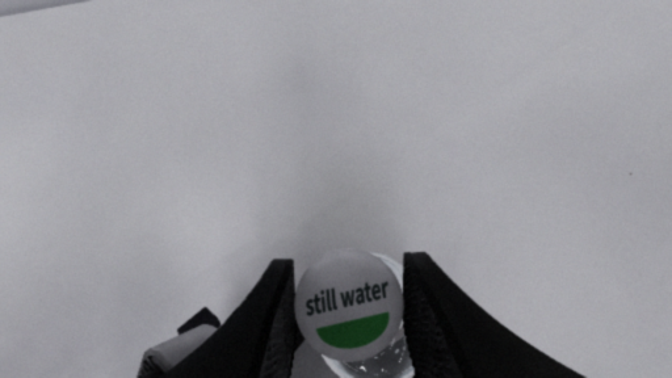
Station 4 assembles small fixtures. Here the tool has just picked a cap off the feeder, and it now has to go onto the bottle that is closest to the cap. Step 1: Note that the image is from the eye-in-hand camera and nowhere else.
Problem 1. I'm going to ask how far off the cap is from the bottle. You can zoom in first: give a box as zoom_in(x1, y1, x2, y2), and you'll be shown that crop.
zoom_in(230, 148, 460, 378)
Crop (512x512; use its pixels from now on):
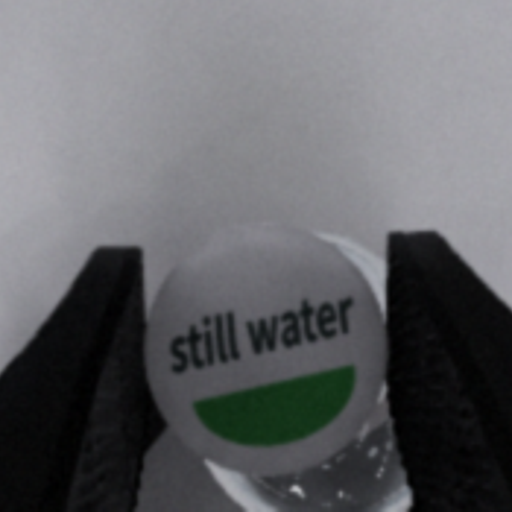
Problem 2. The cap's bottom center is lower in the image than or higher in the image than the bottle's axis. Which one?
lower
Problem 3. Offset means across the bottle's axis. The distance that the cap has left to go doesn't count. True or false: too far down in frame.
True
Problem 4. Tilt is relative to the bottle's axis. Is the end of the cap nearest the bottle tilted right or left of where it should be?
left
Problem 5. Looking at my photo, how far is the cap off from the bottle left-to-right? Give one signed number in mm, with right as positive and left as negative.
-6.9 mm
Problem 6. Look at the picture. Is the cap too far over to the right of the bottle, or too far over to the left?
left
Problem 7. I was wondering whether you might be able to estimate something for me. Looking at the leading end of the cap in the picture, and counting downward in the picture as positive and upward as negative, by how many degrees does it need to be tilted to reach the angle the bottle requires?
+16°
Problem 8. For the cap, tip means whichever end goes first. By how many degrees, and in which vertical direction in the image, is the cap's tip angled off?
16° up
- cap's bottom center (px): (263, 338)
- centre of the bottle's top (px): (313, 315)
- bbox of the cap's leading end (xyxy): [149, 223, 377, 458]
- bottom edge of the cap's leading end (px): (264, 458)
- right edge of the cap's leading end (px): (377, 335)
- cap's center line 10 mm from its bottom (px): (265, 346)
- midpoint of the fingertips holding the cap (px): (264, 306)
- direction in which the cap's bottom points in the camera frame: [0.00, 0.16, 0.99]
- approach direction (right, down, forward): [0.10, 0.42, 0.90]
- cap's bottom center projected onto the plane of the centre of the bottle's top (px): (266, 345)
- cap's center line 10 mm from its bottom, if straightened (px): (258, 324)
